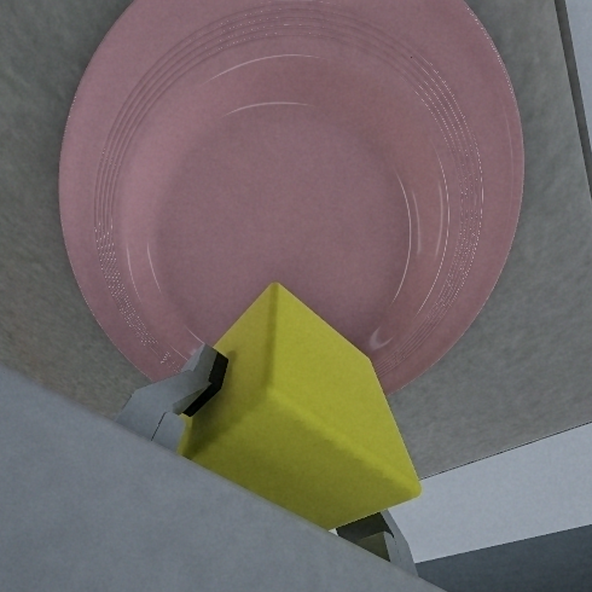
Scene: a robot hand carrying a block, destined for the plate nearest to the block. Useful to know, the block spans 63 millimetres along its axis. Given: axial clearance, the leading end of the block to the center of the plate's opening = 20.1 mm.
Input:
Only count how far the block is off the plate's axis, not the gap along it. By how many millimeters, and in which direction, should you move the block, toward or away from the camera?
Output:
35 mm toward the camera

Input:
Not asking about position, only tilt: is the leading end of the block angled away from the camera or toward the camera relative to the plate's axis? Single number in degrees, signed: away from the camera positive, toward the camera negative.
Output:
-1

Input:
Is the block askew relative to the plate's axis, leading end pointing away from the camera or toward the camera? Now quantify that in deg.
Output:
toward, 1°

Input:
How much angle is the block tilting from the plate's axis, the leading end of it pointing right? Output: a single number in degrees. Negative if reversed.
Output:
+2

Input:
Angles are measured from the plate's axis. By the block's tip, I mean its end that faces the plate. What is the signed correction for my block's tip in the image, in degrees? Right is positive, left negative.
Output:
-2°

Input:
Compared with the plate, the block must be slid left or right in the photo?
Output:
Right

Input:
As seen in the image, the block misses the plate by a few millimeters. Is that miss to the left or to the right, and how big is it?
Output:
To the left, 2 mm

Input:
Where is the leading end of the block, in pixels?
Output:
(279, 362)

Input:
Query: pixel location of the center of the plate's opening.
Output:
(279, 277)

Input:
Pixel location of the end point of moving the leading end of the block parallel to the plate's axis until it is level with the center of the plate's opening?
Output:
(278, 339)
